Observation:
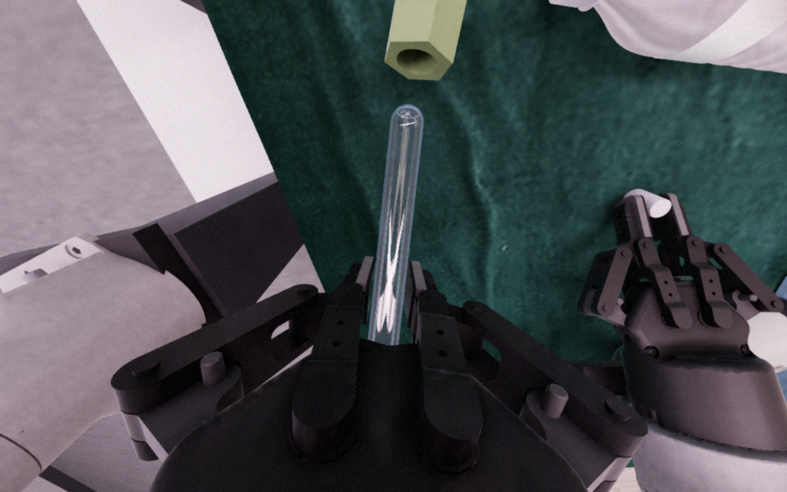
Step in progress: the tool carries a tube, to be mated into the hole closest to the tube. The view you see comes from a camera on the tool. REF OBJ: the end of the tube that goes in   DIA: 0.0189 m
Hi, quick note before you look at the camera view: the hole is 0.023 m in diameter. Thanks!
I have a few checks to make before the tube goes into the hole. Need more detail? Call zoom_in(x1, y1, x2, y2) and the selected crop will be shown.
zoom_in(260, 0, 500, 240)
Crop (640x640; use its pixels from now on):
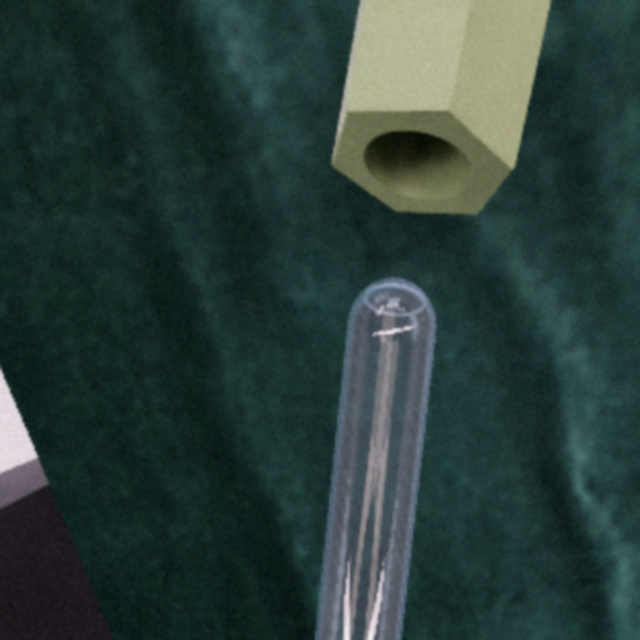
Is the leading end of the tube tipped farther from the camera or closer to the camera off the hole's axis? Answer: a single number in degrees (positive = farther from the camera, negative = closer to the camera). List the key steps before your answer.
If it were straight, the tube would be seen about 69° from end-on
It's seen about 64° from end-on
Its tail end leans 69 - 64 = 5° closer to the camera, so its leading end points farther from the camera
Answer: 5
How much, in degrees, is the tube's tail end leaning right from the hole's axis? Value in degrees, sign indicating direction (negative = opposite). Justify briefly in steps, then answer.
Leading end at (396, 283)
50 mm back along its center line: (371, 519)
If it were straight, that would be at (350, 518)
The difference has a component of 19.8 px right
At about 4.5 px/mm, that's 19.8 / 4.5 = 4.4 mm
Its tail end leans asin(4.4 / 50) = 5° that way, so its leading end points left
Answer: 5
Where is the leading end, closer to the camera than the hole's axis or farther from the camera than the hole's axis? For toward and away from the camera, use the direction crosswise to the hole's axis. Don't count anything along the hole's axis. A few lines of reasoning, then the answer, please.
Leading end at (396, 283), hole at (418, 168)
Gap along the axis ≈ 21.8 mm
Pushed straight in, it lands at (418, 172)
Its miss has a component of 4.8 px farther from the camera
Scale that way ≈ 2.8 px/mm
Offset = 4.8 / 2.8 = 1.7 mm
Answer: Farther
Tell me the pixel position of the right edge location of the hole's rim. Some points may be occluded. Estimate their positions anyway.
(472, 180)
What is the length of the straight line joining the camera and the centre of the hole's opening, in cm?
16.8 cm
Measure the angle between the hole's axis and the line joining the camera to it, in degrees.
62
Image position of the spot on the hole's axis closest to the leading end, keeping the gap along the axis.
(396, 280)
